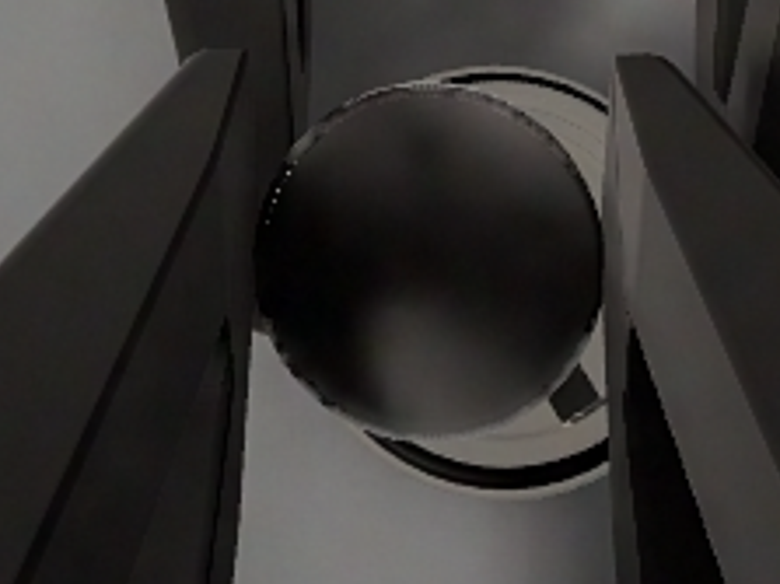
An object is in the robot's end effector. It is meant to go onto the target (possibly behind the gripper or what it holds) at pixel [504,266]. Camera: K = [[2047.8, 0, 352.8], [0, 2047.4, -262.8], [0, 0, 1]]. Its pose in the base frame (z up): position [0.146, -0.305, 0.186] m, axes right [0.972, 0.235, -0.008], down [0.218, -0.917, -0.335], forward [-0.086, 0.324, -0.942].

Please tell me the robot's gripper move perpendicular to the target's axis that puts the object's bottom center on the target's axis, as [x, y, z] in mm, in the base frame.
[5.2, 2.4, 0.0]
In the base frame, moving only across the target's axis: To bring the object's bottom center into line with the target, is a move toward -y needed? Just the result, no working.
no
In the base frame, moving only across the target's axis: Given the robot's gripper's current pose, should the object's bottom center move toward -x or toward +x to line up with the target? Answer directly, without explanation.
+x
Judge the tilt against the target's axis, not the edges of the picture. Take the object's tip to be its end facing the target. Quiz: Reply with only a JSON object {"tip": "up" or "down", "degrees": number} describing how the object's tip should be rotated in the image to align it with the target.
{"tip": "down", "degrees": 16}
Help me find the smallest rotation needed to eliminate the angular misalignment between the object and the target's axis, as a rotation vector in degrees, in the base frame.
[-15, -2, 0]
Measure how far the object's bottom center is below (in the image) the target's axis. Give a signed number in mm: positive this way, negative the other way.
+1.1
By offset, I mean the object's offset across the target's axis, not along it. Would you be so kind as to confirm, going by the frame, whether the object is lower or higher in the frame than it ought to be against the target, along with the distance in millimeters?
Lower, 1.1 mm
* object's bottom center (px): (428, 254)
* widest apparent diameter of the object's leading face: 352 px
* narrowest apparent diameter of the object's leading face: 343 px
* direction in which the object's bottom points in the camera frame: [0.03, 0.07, 1.00]
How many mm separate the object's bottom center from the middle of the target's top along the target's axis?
Unclear from nearly end-on: roughly 7 to 22 mm. A look from the side would settle it.
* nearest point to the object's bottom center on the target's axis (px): (525, 235)
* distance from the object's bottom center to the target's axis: 5.7 mm
